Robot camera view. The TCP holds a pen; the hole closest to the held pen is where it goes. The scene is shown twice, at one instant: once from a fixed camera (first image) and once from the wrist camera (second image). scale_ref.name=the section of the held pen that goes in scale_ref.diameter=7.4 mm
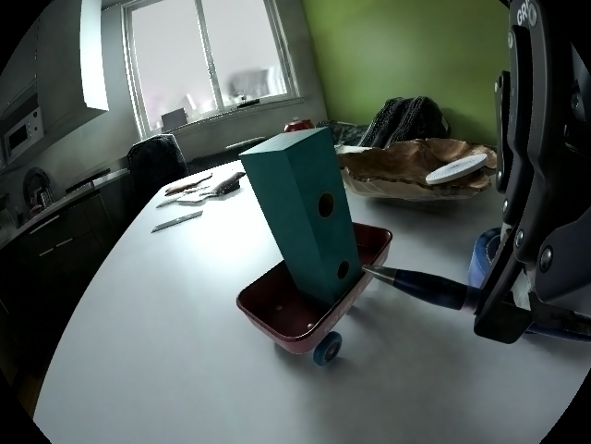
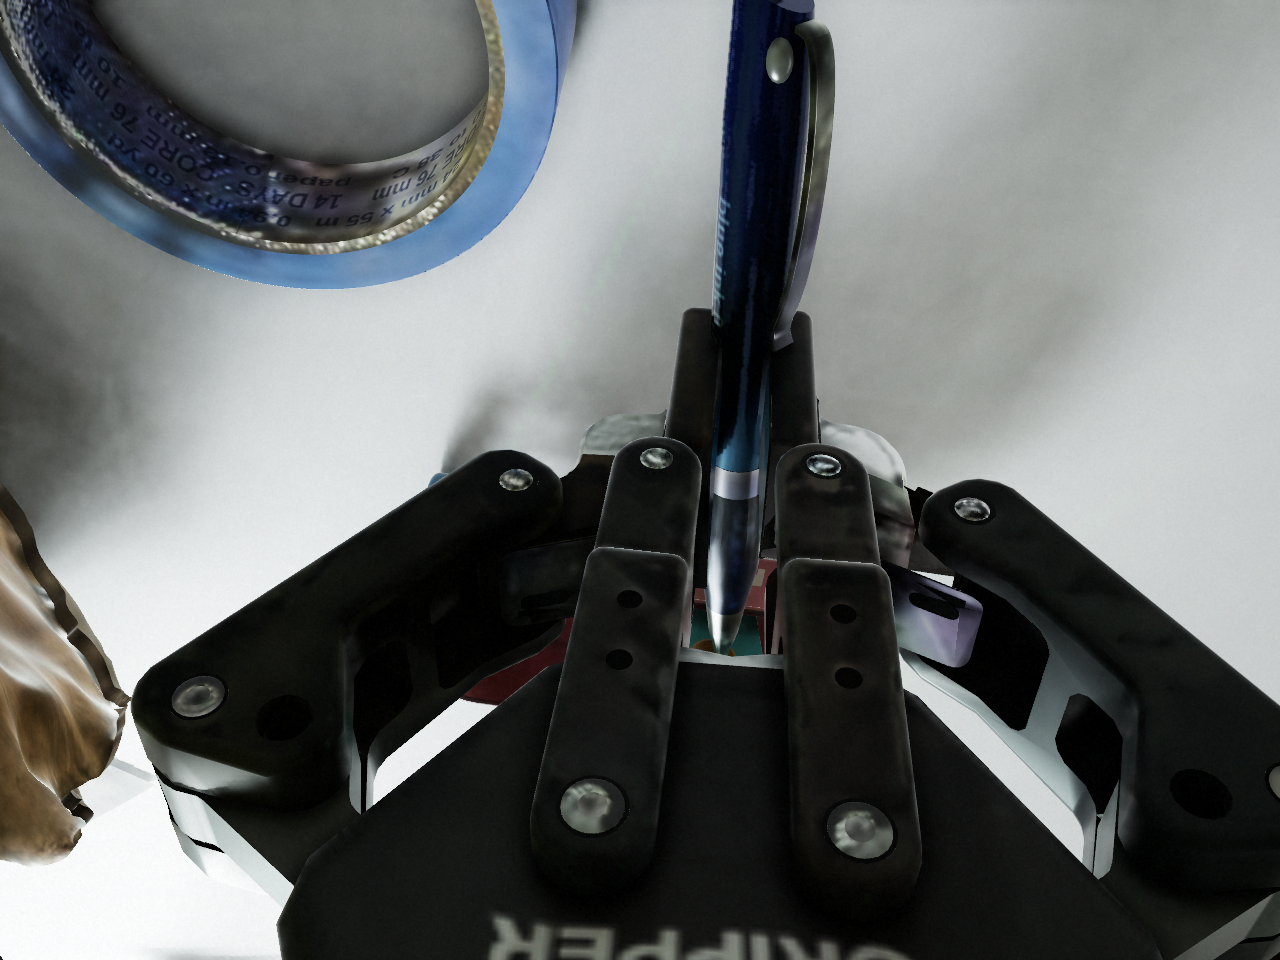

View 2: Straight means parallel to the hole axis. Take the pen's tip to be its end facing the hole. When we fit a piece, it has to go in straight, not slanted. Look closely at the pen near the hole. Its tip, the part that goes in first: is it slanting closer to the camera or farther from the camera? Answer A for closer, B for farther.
A
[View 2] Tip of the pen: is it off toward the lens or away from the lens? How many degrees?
Toward the lens, 5°
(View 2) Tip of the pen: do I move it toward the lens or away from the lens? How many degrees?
Away from the lens, 5°
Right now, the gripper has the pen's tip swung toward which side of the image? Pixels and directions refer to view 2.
Right
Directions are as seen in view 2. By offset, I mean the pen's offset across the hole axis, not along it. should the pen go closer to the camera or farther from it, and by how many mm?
farther from the camera, 5 mm
